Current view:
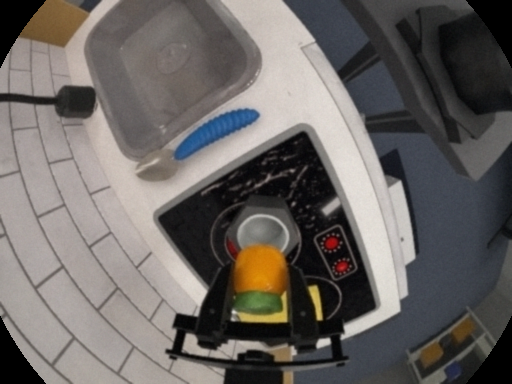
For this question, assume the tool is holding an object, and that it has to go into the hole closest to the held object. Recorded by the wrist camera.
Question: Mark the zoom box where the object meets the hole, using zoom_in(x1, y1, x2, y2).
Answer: zoom_in(210, 190, 360, 340)
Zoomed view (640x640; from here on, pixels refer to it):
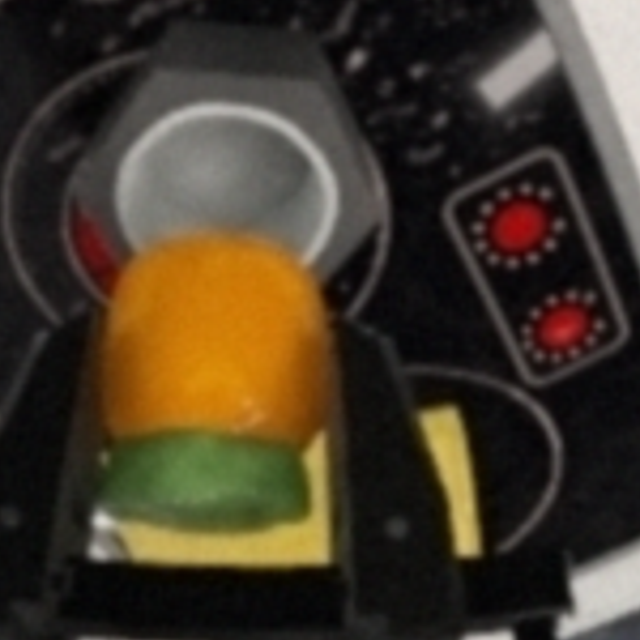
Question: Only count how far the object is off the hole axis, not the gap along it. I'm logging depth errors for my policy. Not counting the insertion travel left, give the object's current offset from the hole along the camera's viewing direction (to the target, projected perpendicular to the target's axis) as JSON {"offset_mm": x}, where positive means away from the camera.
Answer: {"offset_mm": 2.9}
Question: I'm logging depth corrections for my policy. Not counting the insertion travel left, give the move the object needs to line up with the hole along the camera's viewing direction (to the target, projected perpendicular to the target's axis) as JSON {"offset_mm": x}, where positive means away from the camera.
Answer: {"offset_mm": -2.9}
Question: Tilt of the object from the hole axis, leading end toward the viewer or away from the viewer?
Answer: toward
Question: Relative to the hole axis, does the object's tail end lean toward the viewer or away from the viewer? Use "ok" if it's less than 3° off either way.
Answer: away
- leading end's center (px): x=221, y=266
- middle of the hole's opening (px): x=226, y=204
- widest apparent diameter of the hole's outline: 200 px
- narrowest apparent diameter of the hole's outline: 171 px
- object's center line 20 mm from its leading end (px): x=215, y=370
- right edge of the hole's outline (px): x=325, y=213
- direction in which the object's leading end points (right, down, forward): [0.07, -0.71, 0.70]
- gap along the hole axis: 17.9 mm
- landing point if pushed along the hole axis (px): x=226, y=217
